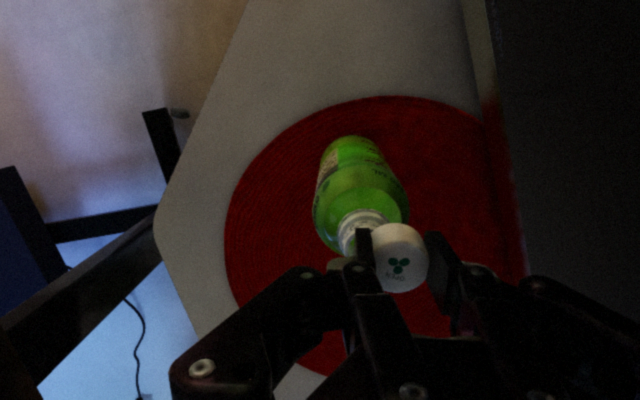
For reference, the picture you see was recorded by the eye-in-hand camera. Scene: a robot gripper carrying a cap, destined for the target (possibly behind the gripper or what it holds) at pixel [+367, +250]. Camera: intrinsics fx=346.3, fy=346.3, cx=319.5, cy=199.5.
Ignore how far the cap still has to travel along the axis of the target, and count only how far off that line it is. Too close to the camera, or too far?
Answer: Too close.
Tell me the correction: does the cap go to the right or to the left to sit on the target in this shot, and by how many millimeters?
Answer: To the left, 13.0 millimeters
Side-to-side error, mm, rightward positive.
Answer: 13.0 mm
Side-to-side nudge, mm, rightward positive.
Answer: -13.0 mm
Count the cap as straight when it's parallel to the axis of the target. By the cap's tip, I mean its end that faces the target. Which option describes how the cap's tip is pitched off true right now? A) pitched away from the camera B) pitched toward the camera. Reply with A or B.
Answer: B
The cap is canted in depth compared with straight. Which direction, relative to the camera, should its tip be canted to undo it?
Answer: Away from the camera
